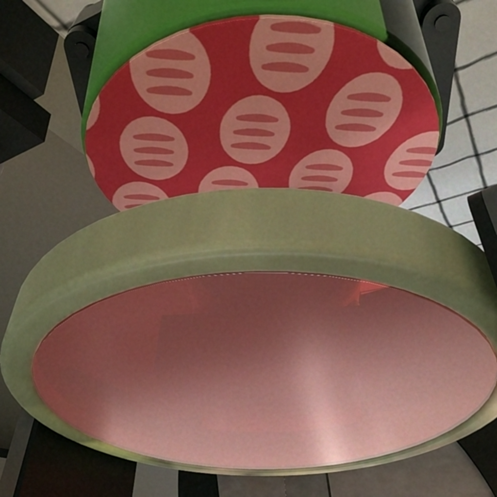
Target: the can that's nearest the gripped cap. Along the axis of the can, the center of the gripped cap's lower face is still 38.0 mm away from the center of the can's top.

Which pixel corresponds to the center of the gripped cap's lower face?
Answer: (261, 352)

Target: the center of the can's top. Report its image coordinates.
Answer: (261, 168)

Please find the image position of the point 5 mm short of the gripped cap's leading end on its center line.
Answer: (261, 383)

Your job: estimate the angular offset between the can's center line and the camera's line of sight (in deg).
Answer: 51°

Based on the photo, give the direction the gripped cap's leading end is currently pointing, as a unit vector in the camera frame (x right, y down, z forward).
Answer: [0.01, -0.78, 0.63]

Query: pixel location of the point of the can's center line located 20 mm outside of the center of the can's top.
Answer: (264, 258)

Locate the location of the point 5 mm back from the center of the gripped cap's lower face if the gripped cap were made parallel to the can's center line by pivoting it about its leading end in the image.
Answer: (262, 385)

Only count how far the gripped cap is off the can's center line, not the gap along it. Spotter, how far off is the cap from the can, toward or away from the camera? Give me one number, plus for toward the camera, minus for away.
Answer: +3 mm

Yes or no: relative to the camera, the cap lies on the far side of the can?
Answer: No

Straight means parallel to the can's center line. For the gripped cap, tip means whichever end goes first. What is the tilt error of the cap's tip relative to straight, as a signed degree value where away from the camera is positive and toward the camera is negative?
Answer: +8°

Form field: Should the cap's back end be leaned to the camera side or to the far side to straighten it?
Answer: The back end should be leaned 8° to the far side.

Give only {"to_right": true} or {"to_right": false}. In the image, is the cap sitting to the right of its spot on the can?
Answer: {"to_right": false}

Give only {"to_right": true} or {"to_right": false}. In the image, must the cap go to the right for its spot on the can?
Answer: {"to_right": true}

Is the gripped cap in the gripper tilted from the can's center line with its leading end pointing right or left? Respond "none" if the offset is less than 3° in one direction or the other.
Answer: none
